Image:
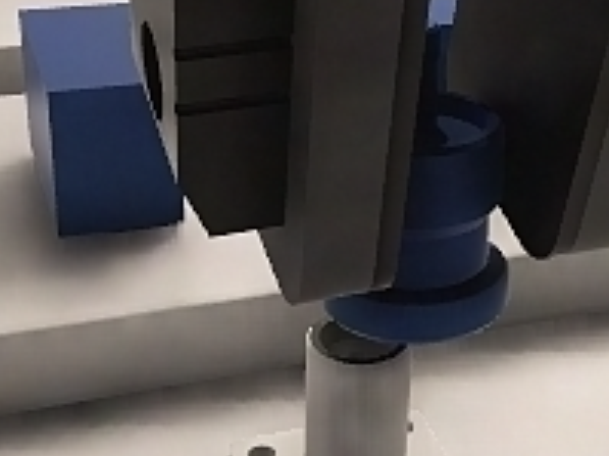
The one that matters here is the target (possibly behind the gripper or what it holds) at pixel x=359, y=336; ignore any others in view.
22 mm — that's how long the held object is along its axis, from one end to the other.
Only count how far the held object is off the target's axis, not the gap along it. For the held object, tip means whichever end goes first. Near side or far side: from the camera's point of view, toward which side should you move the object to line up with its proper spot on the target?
Near side
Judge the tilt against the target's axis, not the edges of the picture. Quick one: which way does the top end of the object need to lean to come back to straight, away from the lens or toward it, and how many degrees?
Toward the lens, 4°
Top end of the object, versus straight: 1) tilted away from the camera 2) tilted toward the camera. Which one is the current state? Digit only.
1
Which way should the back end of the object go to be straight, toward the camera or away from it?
Toward the camera, by 4°.
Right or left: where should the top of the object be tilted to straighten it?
right
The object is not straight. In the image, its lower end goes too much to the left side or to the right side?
right
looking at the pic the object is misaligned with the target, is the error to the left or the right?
to the right
